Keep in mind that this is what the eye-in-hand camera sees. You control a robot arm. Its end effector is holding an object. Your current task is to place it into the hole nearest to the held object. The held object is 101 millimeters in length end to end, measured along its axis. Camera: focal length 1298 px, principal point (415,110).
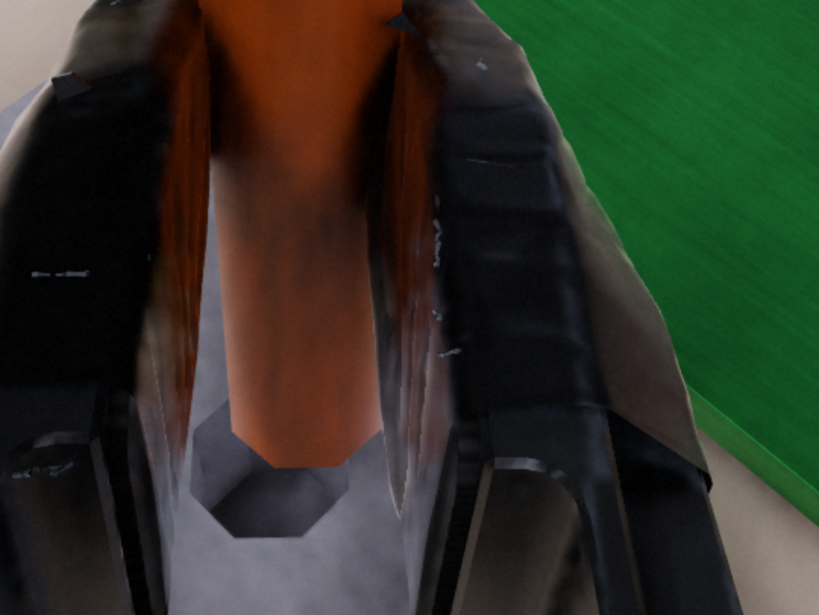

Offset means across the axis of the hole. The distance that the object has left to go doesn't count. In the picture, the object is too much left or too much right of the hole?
Too much right

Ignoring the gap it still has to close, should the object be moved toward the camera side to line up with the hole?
No

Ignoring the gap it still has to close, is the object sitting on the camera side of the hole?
Yes

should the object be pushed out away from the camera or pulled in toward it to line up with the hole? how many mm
pushed out away from the camera, 1.9 mm

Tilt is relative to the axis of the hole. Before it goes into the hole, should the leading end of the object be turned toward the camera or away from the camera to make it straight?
away

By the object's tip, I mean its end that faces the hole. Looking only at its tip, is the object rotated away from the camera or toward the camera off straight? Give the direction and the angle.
Toward the camera, 13°
